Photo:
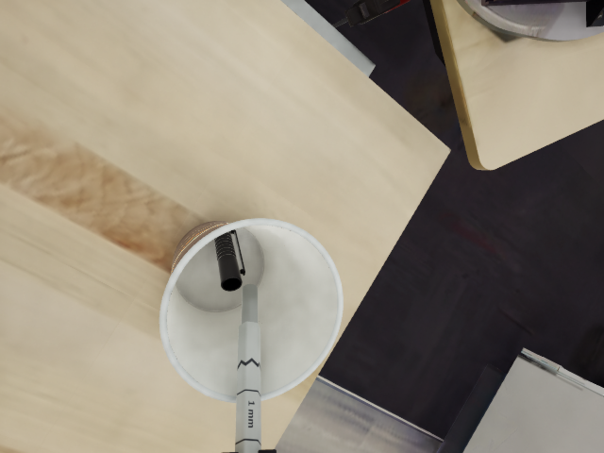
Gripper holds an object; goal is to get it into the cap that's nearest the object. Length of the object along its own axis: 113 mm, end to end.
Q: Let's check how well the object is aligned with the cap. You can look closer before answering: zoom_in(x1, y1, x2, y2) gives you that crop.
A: zoom_in(180, 240, 280, 340)
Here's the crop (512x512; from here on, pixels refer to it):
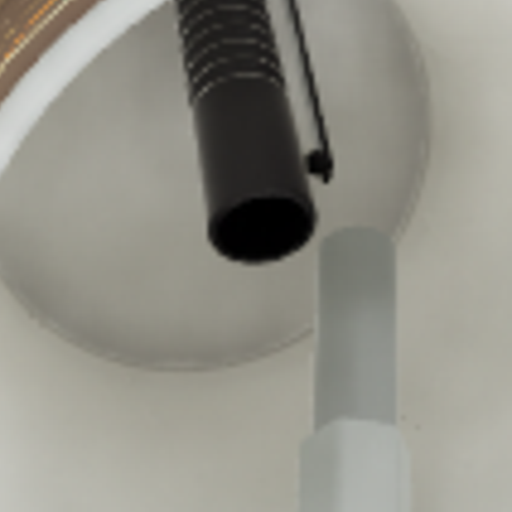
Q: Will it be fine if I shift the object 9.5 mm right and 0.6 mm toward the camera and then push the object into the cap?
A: Not yet. That move goes the wrong way. Tilt the object's tail end 10° right, pivoting on its leading end. Move the object 9.5 mm left and 0.6 mm toward the camera. Then push it straight in.
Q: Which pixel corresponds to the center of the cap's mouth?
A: (263, 228)
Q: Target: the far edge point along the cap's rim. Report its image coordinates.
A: (270, 258)
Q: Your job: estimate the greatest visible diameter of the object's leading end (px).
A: 81 px
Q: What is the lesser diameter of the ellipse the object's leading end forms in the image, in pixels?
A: 54 px
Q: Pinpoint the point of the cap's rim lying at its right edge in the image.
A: (309, 217)
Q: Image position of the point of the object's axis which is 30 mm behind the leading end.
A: (354, 477)
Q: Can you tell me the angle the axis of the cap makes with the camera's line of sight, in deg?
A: 48°
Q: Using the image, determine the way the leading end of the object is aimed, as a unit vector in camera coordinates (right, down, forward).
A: [-0.08, -0.65, 0.76]
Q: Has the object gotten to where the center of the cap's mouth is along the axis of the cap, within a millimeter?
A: no
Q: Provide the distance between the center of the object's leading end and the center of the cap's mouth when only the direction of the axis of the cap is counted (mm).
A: 6.2 mm
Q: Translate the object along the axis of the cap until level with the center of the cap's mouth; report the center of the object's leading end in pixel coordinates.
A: (347, 212)
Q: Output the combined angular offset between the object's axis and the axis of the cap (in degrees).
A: 10°
